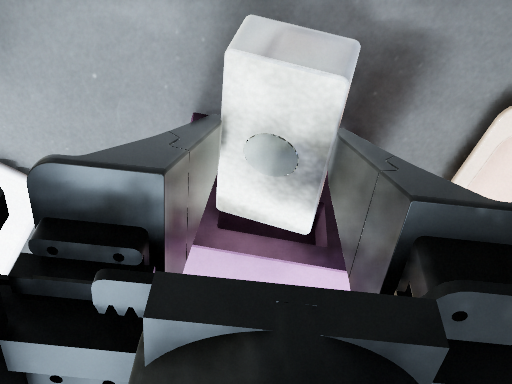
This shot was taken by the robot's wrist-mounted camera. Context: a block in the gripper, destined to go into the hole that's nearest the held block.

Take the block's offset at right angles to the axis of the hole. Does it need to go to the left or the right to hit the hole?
right

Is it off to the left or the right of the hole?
left

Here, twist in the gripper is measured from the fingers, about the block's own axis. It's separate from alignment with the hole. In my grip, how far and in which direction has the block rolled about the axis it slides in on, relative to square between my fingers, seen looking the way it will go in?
12.7° clockwise

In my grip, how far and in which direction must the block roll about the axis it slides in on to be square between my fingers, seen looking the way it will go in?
12.7° counterclockwise

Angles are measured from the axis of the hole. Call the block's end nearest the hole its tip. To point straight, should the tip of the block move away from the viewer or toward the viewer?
toward

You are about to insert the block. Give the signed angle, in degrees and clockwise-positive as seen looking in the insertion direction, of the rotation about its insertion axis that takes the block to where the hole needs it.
-12.2°

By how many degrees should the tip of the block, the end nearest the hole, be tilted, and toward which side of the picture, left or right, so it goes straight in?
3.5° to the left

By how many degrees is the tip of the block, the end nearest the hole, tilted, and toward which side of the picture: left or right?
3.5° to the right
